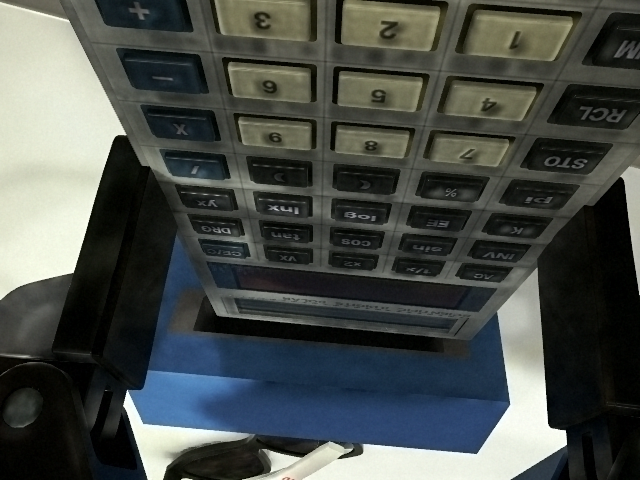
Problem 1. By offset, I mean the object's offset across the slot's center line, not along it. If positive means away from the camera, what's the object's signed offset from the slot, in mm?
-1 mm

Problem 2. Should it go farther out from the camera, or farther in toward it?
Farther out from the camera, 1 mm.

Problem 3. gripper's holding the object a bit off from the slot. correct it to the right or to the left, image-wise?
to the left

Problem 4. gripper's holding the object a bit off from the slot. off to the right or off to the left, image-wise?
to the right

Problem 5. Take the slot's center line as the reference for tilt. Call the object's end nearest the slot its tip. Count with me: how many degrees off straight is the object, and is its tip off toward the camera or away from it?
15 degrees, away from the camera.

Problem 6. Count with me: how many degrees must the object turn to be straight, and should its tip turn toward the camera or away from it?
15 degrees, toward the camera.

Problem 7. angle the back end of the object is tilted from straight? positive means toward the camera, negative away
+15°
